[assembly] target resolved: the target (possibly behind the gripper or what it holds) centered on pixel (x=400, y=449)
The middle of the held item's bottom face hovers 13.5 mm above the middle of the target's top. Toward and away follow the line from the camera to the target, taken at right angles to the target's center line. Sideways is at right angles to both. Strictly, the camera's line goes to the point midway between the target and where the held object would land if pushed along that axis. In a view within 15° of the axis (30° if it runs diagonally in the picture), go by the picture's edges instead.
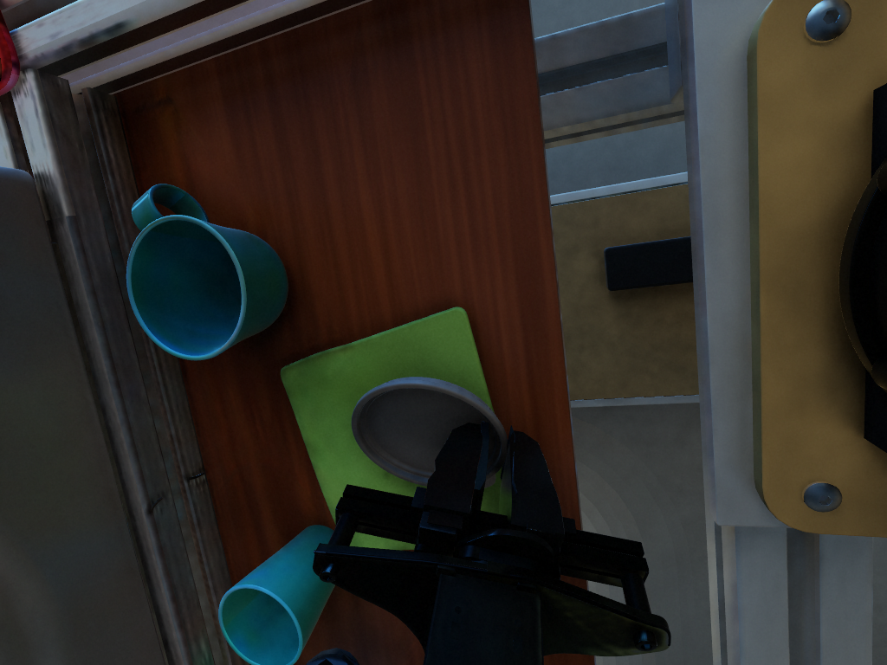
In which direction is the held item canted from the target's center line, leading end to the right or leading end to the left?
left
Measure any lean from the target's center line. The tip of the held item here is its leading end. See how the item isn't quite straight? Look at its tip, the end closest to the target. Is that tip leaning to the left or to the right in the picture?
Left
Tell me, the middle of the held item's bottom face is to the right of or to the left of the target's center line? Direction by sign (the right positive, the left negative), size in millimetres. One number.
+5
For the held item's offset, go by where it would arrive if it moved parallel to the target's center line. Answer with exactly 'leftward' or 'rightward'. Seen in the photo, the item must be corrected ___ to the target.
leftward
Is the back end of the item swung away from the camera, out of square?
Yes
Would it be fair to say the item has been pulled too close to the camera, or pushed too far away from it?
pulled
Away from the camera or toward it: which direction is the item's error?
Toward the camera.
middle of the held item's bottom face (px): (430, 429)
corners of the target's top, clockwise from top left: (272, 367), (460, 304), (541, 539), (350, 567)
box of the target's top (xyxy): [272, 304, 541, 567]
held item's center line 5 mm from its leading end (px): (428, 438)
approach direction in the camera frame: [0.27, -0.19, 0.95]
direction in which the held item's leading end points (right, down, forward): [0.19, -0.61, 0.77]
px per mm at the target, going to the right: 2.1
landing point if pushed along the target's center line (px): (439, 417)
